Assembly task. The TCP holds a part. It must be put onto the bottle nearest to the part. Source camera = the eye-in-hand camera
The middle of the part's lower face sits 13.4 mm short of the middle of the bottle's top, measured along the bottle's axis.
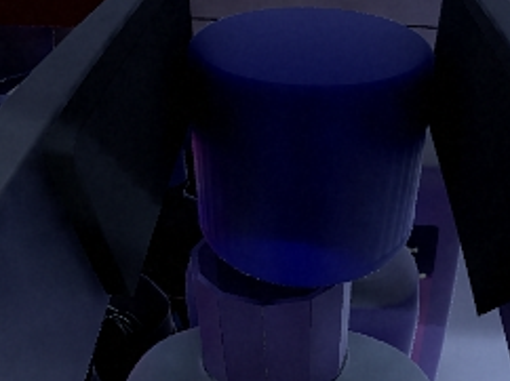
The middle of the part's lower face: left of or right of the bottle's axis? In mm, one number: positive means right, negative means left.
7
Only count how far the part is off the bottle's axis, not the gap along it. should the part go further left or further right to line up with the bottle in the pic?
further left
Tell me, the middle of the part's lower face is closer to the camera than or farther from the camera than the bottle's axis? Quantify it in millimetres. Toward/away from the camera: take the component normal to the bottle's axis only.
closer, 5 mm
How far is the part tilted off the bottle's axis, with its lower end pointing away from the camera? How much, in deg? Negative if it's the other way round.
11
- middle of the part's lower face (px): (306, 208)
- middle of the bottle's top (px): (269, 255)
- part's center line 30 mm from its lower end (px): (310, 55)
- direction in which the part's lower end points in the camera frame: [-0.03, 0.92, 0.40]
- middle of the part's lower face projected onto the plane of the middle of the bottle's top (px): (305, 268)
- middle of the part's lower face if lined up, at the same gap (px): (268, 197)
